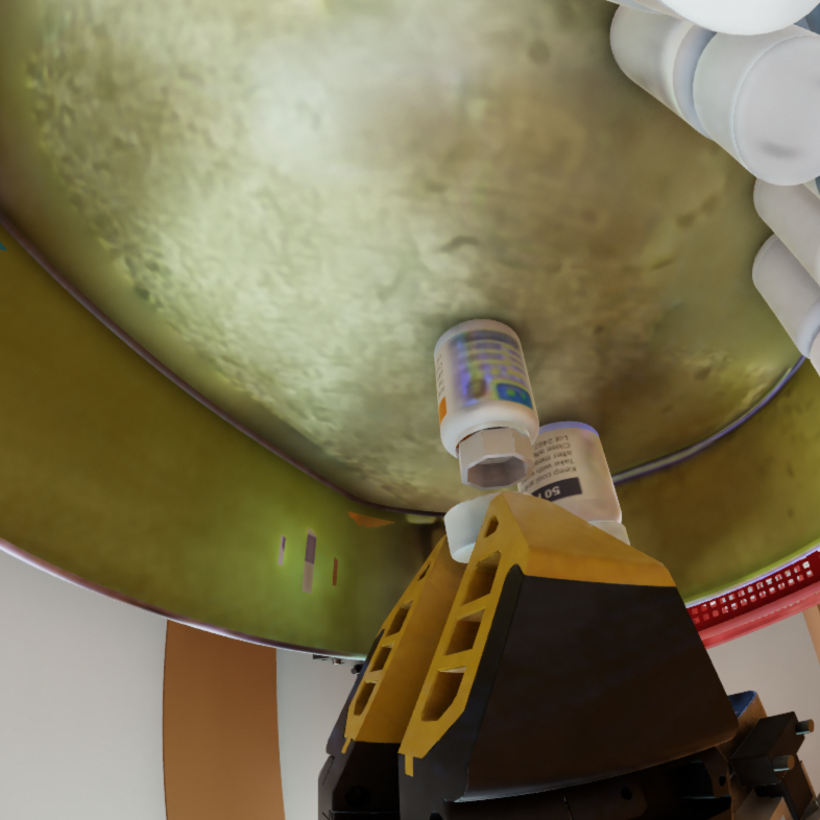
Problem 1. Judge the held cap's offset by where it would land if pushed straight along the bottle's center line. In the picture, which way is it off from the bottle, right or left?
left
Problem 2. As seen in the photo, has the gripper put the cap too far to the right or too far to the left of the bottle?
It has put it too far to the left.
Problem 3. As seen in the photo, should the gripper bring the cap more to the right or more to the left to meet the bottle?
It should bring it more to the right.
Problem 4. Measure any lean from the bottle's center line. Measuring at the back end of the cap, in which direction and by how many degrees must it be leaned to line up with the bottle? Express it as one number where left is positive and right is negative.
+3.9°
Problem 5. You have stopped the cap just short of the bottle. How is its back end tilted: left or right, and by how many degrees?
Right, 3.9°
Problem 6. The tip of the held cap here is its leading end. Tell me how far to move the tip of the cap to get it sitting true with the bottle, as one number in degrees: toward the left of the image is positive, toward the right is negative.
-3.9°
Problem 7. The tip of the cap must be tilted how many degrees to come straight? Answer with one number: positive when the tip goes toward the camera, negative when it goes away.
-6.2°
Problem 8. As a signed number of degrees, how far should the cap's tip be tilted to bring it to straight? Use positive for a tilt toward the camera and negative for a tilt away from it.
-6.2°
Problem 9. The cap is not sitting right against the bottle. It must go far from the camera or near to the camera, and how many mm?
Near to the camera, by 10 mm.
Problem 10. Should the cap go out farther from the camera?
No
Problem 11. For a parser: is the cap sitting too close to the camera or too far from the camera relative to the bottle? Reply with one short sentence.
It is too far from the camera.
